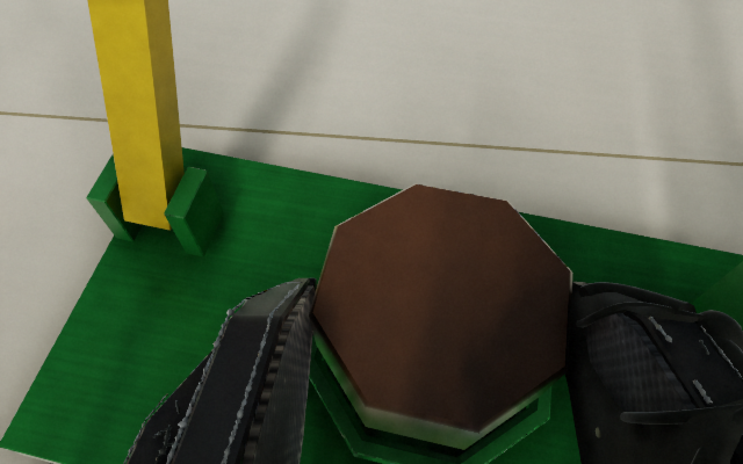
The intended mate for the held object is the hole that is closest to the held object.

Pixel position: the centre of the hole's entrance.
(431, 340)
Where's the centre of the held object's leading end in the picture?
(433, 327)
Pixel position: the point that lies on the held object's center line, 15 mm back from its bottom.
(442, 298)
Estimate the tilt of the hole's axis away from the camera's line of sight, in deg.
21.1 degrees
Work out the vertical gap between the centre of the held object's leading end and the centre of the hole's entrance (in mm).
12.6 mm
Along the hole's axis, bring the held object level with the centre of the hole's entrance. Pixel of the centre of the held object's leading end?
(428, 348)
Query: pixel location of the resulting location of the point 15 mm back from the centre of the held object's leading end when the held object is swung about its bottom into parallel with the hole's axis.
(442, 296)
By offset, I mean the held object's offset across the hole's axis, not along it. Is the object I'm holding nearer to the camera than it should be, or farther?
It's nearer than it should be.
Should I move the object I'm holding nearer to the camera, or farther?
I should move it farther.
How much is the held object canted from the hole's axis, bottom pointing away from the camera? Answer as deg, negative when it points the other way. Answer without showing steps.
1.3
